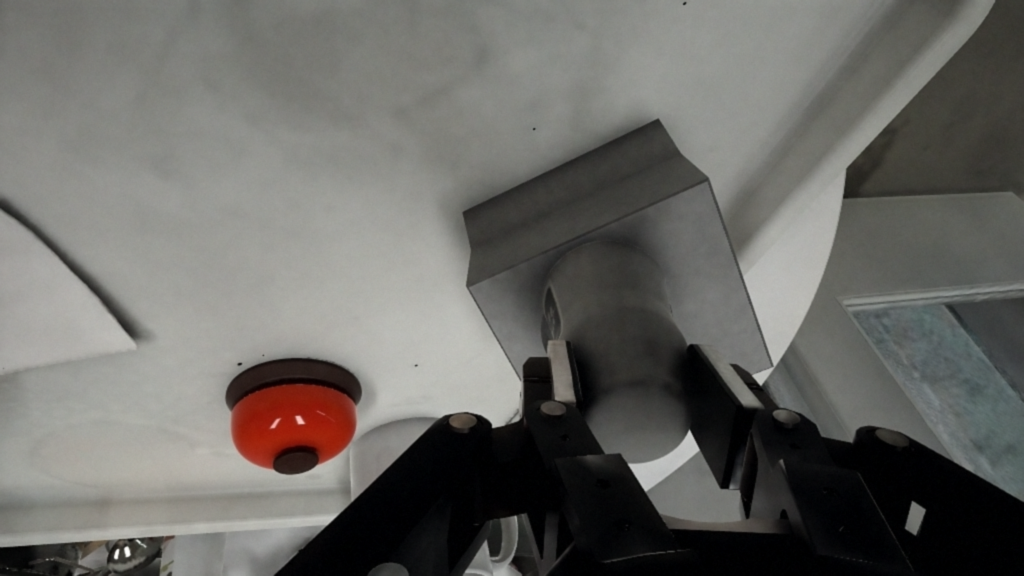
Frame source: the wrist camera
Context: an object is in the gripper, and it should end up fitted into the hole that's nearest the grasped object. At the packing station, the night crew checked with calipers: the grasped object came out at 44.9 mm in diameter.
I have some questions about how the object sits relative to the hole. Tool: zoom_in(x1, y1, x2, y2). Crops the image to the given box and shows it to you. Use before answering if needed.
zoom_in(430, 160, 760, 490)
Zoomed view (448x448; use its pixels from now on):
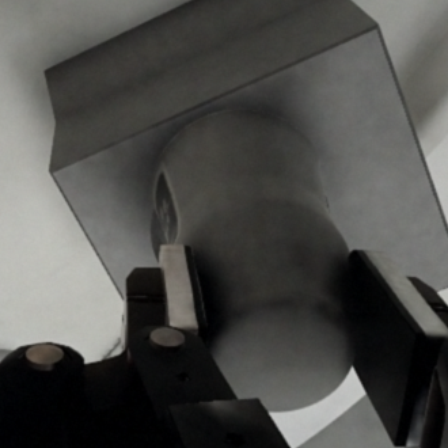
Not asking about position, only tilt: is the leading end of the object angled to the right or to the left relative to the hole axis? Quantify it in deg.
2° right
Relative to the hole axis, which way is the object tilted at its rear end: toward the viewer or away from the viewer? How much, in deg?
1° away
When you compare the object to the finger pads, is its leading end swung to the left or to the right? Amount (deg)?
0°
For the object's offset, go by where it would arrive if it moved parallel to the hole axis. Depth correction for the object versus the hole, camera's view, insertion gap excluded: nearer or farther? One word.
farther
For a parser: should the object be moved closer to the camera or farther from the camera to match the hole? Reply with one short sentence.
It should be moved farther from the camera.
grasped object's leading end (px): [236, 187]
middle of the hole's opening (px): [239, 229]
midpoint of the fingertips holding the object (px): [264, 293]
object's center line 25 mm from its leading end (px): [249, 236]
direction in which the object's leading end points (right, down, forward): [0.02, -0.45, 0.89]
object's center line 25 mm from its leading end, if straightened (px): [252, 234]
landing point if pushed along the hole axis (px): [235, 185]
